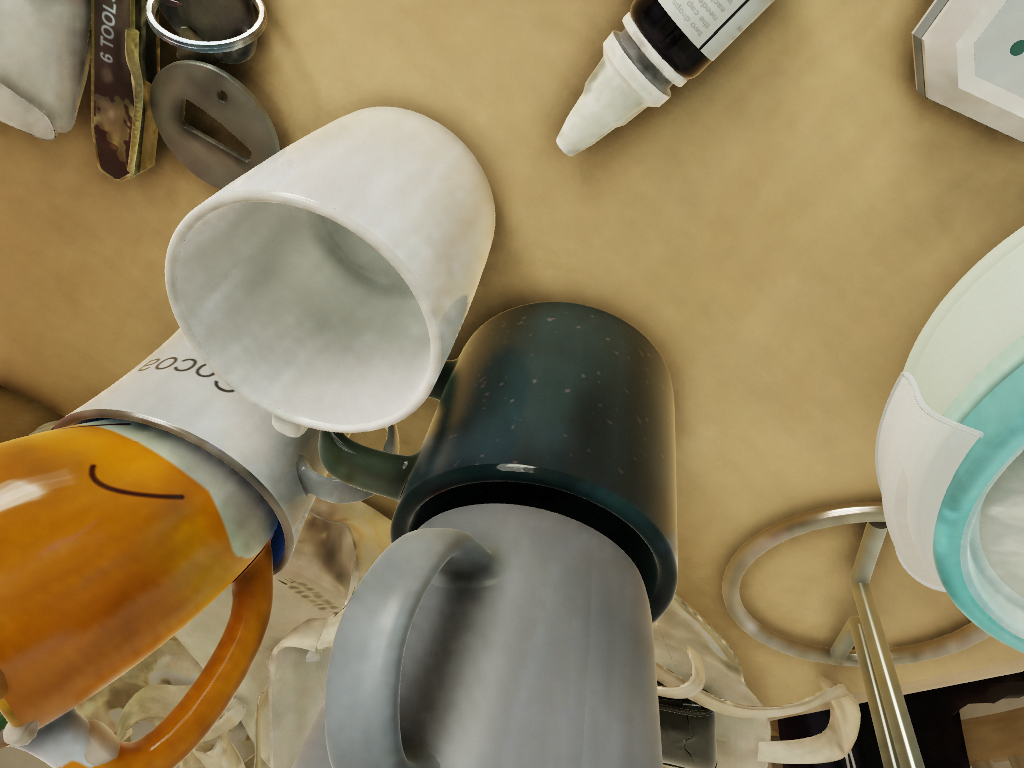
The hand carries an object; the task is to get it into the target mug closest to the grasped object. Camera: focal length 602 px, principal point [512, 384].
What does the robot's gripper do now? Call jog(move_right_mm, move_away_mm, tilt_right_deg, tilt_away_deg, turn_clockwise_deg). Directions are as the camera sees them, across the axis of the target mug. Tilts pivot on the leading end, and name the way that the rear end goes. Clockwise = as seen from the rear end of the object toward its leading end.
jog(0.8, 5.5, 0, 0, 0)
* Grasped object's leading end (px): [522, 581]
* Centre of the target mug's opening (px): [527, 572]
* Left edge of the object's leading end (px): [406, 555]
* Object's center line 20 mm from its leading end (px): [510, 642]
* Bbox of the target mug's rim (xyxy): [402, 482, 661, 642]
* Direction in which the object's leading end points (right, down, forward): [0.19, -0.62, 0.76]
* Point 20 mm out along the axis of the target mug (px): [515, 629]
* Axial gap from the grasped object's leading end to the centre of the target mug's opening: 7.0 mm
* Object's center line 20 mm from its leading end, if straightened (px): [510, 642]
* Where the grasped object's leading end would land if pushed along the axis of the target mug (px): [526, 562]
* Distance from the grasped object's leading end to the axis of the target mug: 5.5 mm
